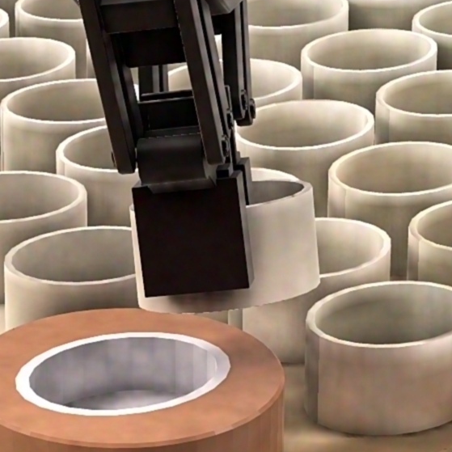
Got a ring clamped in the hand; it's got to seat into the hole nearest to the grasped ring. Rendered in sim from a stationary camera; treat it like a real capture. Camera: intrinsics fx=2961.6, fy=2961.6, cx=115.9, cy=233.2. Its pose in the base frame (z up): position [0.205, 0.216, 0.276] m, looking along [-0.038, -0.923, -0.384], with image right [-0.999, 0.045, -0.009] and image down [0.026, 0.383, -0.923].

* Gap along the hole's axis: 12.4 mm
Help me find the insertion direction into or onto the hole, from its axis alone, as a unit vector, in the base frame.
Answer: [0.00, 0.00, -1.00]
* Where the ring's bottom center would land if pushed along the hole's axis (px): (229, 356)
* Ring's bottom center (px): (229, 293)
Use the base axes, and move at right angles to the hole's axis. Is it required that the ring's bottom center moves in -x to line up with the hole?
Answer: No
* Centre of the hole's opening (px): (123, 372)
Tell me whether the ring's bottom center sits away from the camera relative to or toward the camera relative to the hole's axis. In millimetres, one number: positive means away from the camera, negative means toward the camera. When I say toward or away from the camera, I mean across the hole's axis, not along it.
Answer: 6.6
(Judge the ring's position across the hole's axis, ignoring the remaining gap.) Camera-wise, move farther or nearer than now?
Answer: Nearer
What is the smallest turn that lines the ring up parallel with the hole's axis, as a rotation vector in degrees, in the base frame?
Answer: [-12, -4, 0]
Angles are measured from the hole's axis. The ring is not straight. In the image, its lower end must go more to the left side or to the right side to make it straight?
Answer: left
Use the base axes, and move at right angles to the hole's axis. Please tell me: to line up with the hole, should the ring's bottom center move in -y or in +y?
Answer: +y
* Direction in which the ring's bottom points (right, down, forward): [0.09, 0.98, 0.18]
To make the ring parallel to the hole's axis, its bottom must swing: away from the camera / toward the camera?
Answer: Away
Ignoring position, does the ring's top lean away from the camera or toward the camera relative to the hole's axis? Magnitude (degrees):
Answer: Away, 12°
